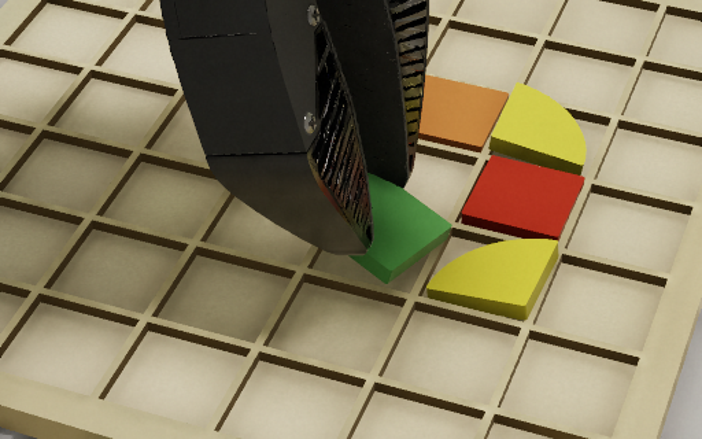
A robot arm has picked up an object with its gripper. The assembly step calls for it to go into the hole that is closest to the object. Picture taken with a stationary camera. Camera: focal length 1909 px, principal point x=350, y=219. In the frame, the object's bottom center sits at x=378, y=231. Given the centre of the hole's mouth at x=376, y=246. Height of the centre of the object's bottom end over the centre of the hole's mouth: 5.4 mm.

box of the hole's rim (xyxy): [306, 201, 445, 294]
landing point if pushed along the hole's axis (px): x=378, y=247
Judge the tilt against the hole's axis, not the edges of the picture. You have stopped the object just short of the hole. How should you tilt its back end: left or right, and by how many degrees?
Left, 13°
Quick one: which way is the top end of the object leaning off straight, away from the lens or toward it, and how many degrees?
Toward the lens, 3°
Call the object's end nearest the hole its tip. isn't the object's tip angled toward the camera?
no
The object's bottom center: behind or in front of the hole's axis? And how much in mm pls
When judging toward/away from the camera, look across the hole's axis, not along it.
0 mm
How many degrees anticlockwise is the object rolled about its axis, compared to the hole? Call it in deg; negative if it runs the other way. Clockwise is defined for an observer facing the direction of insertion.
-19
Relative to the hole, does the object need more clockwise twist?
No.
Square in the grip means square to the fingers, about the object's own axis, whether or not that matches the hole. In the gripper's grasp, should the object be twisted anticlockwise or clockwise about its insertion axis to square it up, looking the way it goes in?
Anticlockwise
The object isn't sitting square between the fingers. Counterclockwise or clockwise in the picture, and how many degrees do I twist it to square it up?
Counterclockwise, 18°
